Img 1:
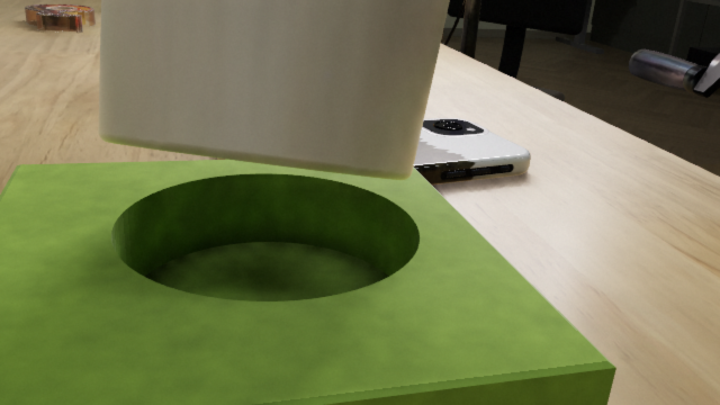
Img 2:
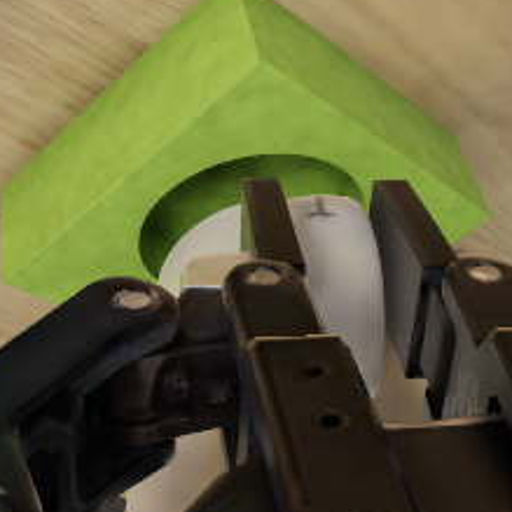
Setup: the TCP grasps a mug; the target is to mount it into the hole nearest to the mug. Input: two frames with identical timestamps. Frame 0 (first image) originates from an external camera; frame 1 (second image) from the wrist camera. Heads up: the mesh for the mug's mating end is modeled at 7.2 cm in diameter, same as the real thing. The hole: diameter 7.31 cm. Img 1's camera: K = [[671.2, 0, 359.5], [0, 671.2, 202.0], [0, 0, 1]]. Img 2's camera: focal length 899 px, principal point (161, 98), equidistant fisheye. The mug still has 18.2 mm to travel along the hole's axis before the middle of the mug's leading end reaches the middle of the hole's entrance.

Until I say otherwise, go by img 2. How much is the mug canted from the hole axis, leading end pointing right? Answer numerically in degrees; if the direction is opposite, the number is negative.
3
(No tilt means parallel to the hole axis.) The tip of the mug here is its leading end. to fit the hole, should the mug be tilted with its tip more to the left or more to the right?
left
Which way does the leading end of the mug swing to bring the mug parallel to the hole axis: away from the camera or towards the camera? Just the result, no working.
towards
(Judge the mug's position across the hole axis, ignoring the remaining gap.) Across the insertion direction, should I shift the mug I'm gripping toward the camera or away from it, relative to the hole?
I should shift it toward the camera.
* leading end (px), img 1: (259, 161)
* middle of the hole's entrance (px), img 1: (270, 224)
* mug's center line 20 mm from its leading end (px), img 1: (270, 72)
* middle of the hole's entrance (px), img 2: (253, 233)
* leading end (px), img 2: (268, 291)
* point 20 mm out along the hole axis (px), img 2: (265, 285)
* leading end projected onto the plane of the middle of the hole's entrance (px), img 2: (257, 245)
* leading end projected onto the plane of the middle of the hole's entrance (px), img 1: (259, 234)
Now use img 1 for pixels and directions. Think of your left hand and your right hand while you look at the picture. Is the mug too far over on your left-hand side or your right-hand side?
It's too far over on the left-hand side.
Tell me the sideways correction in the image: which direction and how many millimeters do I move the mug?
Right, 2.7 mm
